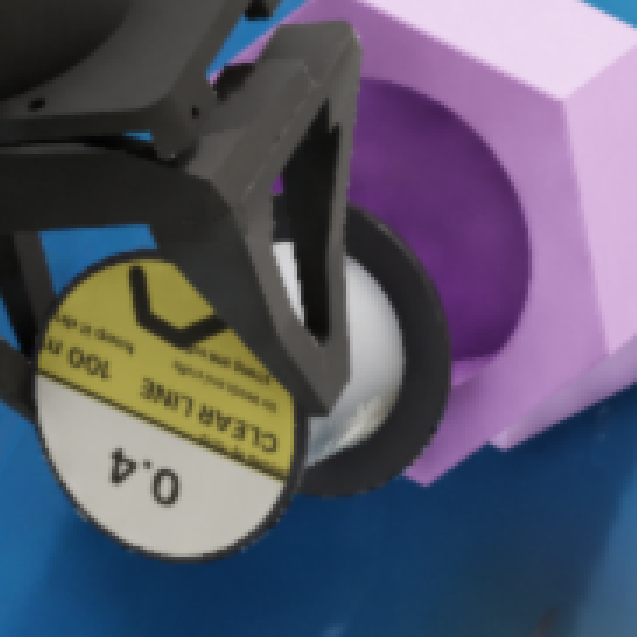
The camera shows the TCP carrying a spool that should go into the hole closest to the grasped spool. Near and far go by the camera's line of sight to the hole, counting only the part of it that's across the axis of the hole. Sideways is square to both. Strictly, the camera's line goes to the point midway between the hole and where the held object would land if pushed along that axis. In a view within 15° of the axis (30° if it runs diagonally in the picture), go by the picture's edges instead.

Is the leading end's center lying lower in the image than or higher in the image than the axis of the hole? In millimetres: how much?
lower, 10.3 mm
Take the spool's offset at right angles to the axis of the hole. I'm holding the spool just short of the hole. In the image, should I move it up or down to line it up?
up
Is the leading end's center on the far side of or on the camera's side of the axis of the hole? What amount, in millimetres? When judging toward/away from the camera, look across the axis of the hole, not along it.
far side, 21.3 mm
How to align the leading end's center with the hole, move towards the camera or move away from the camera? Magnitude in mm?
towards, 21.3 mm
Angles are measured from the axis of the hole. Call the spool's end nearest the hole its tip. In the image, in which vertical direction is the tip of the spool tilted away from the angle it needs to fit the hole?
Down
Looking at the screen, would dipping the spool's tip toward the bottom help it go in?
No
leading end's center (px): (317, 342)
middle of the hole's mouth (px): (377, 238)
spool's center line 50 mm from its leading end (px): (197, 394)
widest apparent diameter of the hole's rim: 336 px
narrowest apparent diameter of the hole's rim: 283 px
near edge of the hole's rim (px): (492, 150)
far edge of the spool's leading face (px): (213, 421)
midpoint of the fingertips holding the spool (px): (195, 405)
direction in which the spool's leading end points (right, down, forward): [0.56, -0.23, 0.80]
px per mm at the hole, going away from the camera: 3.9
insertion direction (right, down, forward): [0.48, -0.35, 0.80]
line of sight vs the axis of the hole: 32°
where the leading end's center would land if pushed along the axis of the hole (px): (340, 325)
